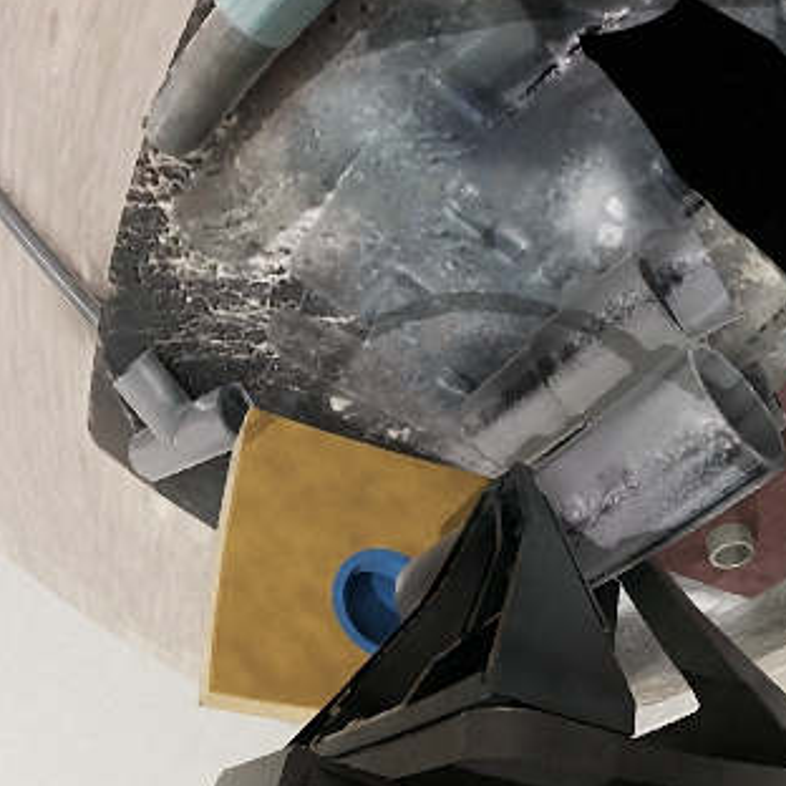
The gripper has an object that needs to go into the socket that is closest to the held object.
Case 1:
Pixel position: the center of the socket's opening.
[391, 603]

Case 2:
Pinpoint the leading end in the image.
[441, 604]

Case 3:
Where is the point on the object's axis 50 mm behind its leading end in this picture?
[552, 536]

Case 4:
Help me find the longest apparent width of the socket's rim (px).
102 px

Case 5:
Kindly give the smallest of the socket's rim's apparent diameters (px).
83 px

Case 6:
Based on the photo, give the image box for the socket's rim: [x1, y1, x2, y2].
[343, 558, 436, 651]

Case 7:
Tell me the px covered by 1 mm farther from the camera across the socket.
2.5

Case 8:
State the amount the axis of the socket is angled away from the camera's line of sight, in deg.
32°

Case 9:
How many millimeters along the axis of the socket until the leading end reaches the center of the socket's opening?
24 mm

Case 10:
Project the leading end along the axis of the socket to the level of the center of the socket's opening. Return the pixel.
[408, 627]

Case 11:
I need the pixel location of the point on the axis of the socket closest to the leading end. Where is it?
[422, 578]

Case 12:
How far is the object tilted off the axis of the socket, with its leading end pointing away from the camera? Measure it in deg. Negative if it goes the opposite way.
-2

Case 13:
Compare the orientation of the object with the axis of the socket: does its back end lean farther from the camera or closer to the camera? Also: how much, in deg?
farther, 2°

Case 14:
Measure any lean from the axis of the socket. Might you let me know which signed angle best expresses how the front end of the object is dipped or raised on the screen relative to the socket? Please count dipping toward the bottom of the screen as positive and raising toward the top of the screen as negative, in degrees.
-4°

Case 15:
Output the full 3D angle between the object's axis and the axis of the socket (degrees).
4°
